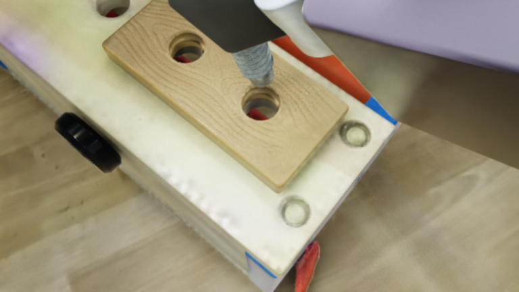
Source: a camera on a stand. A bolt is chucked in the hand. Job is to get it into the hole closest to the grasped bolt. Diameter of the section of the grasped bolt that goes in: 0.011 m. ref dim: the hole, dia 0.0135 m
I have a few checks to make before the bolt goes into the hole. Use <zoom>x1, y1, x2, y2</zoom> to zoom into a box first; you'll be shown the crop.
<zoom>230, 40, 330, 140</zoom>
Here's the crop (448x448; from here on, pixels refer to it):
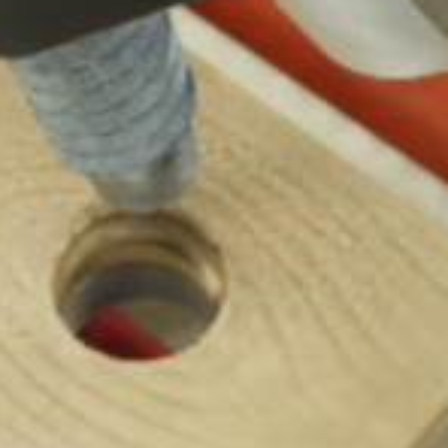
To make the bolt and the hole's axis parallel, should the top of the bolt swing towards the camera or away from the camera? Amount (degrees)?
3° towards
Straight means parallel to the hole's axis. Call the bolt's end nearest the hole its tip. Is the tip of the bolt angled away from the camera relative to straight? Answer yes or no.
no
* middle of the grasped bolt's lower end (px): (147, 170)
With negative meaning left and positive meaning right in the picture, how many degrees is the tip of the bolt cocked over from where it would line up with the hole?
15°
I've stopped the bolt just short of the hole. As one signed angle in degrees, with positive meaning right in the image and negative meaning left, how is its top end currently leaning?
-15°
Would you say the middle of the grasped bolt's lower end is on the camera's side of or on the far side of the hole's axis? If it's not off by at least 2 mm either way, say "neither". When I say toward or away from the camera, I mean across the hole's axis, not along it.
far side
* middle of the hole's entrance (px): (138, 282)
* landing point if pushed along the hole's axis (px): (146, 236)
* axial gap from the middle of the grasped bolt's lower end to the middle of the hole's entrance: 10 mm
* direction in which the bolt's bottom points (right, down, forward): [0.25, 0.41, 0.88]
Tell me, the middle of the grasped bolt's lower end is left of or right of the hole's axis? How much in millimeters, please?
1 mm right
